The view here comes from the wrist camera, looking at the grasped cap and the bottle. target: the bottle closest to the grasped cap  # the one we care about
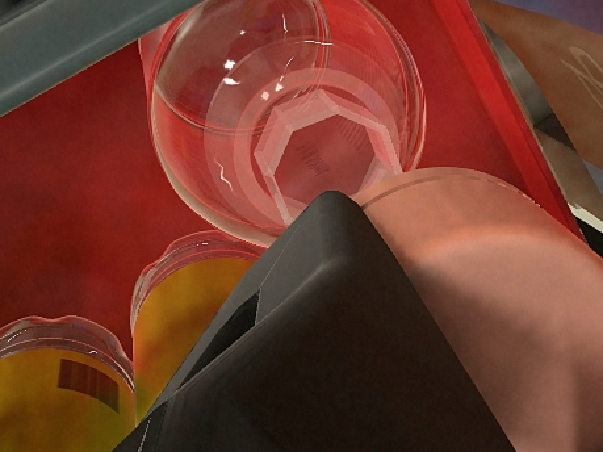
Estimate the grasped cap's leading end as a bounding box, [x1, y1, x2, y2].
[292, 167, 570, 435]
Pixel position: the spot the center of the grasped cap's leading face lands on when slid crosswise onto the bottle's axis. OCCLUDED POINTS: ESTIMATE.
(473, 359)
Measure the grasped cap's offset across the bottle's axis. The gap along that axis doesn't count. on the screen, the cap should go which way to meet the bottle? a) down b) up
a
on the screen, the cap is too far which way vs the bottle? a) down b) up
b
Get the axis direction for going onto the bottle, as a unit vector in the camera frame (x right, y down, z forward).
[-0.29, -0.32, 0.90]
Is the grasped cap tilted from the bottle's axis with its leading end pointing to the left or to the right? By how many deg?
0.5° right
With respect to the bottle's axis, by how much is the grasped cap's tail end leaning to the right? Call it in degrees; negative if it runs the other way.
-0.5
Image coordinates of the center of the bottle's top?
(335, 175)
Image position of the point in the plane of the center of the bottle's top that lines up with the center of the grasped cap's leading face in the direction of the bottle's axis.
(310, 140)
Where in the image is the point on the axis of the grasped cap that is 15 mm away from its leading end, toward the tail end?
(477, 362)
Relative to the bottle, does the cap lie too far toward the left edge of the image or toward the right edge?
It lies too far toward the left edge.
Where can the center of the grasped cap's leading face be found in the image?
(436, 307)
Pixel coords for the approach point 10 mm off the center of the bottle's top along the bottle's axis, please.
(346, 189)
